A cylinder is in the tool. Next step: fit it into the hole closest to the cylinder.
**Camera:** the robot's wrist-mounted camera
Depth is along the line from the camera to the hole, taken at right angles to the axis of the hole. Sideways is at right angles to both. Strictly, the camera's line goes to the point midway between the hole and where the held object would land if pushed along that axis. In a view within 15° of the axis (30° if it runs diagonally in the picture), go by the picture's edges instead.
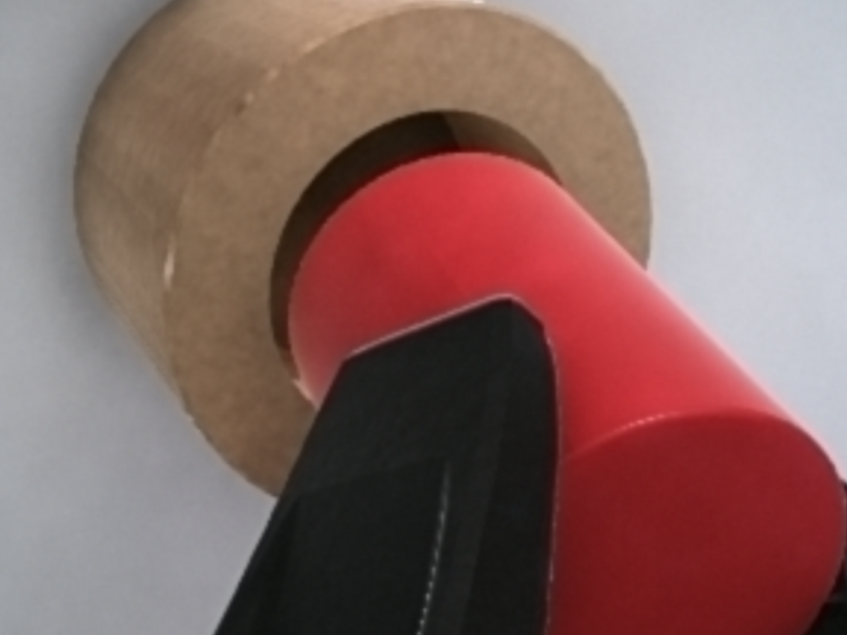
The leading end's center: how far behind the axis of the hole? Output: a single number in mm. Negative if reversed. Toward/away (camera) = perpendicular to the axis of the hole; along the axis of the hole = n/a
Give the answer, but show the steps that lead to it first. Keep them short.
Leading end at [443, 300], hole at [428, 278]
Gap along the axis ≈ 12.6 mm
Pushed straight in, it lands at [393, 265]
Its miss has a component of 36.7 px toward the viewer
Scale that way ≈ 7.12 px/mm
Offset = 36.7 / 7.12 = 5.2 mm
=> -5.2
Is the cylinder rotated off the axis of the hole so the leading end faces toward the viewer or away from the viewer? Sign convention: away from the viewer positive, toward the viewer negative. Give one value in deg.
1
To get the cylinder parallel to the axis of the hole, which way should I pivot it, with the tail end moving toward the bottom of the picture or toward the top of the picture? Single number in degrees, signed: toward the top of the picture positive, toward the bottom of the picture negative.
11
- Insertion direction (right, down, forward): [-0.41, -0.34, 0.85]
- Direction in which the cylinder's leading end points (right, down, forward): [-0.28, -0.49, 0.83]
